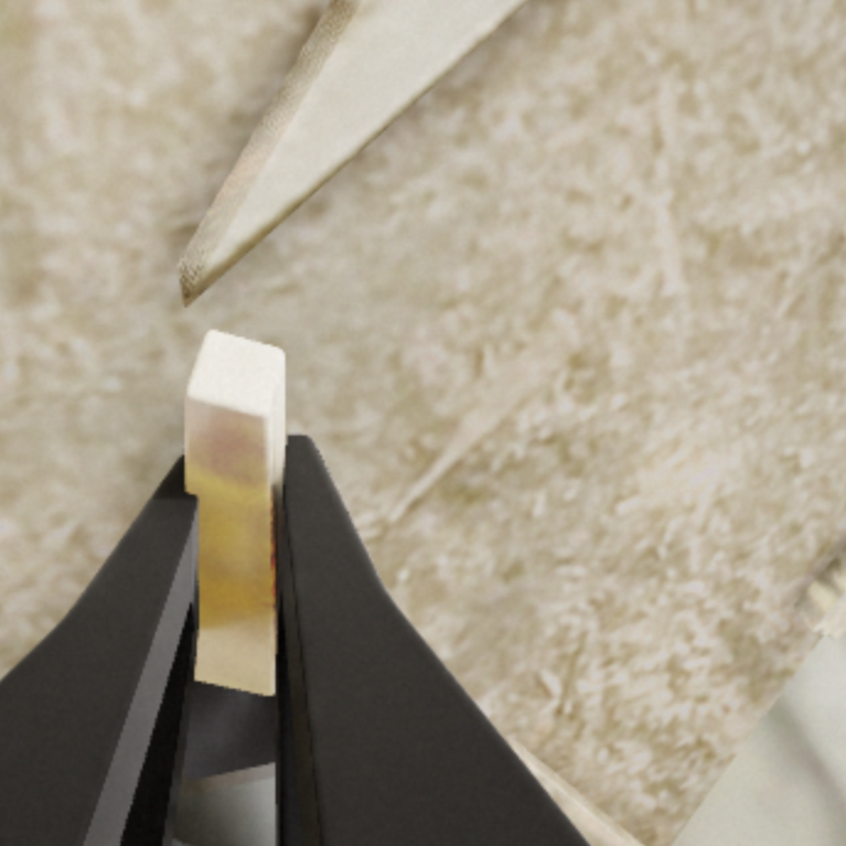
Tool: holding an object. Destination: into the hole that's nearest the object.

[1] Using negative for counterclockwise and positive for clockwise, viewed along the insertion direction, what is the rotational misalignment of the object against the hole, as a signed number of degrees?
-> +21°

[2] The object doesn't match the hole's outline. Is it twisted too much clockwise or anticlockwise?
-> clockwise

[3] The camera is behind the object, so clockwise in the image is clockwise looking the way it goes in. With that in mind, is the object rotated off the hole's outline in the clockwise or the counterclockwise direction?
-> It's rotated off in the clockwise direction.

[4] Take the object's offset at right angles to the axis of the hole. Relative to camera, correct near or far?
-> Near

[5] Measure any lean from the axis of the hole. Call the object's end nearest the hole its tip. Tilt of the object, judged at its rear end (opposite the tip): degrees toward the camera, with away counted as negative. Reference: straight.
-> 6°

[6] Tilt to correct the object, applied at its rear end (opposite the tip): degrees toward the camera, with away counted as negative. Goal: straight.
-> -6°

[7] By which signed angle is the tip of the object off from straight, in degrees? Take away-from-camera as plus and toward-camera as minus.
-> +6°

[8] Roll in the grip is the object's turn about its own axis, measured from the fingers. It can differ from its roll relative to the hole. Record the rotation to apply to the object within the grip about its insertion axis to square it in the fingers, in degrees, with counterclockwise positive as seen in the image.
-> +10°
